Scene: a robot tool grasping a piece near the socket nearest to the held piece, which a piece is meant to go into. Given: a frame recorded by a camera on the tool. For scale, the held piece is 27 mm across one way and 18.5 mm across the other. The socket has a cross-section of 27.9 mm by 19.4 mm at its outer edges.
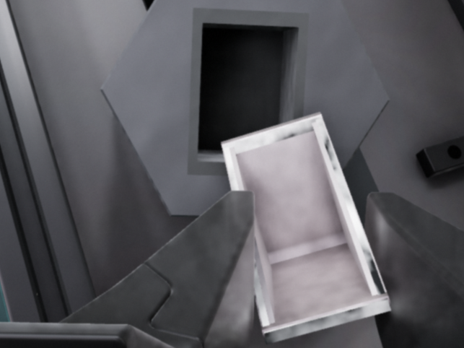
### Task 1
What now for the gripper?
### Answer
Swing the piece's back end 7° right, pivoting on its leading end. Roll it 20° clockwise, as seen from its back end. Move the piece 6 mm left and 18 mm up in the image. Then guide it straight in.
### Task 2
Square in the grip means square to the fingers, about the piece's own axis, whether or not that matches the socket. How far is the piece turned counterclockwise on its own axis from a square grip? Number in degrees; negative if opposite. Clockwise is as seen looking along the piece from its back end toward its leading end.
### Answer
17
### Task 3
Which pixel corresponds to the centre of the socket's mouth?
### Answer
(247, 94)
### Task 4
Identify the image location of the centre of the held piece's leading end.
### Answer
(291, 196)
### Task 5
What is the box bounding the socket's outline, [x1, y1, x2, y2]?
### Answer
[197, 22, 298, 164]
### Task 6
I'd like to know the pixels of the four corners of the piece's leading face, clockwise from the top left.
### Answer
(221, 141), (319, 111), (360, 250), (264, 277)
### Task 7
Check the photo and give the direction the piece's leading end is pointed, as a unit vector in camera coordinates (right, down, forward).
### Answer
[0.06, -0.14, 0.99]
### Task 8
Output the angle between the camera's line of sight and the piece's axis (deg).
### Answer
12°
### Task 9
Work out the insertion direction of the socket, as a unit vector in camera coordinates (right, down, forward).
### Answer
[-0.07, -0.14, 0.99]
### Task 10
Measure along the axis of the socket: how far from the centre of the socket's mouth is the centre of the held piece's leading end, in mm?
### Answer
Unclear from nearly end-on: about 13 to 27 mm. A look from the side would settle it.
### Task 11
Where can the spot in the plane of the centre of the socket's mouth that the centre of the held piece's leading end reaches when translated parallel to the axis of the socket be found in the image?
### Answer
(277, 180)
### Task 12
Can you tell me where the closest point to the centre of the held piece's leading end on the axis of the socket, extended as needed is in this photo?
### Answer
(257, 99)
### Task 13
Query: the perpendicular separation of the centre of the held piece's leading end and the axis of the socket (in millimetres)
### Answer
19 mm
